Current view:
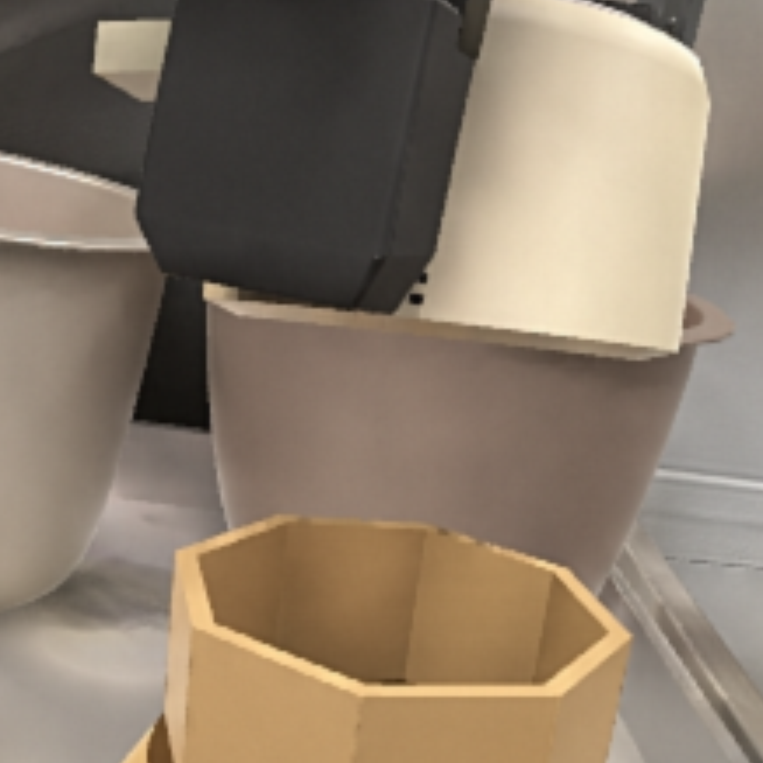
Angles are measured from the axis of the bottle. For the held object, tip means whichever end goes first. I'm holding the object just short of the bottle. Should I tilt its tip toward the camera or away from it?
Away from the camera.
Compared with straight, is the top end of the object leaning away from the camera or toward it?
Away
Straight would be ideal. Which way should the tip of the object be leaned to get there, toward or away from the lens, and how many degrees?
Away from the lens, 10°
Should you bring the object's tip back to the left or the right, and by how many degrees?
The left, 2°
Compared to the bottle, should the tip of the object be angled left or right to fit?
Left.
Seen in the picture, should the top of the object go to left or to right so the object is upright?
right
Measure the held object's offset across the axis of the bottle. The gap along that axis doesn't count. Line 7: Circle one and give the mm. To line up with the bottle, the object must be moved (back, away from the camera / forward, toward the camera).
Forward, toward the camera, 17.7 mm
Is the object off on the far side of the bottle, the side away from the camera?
Yes
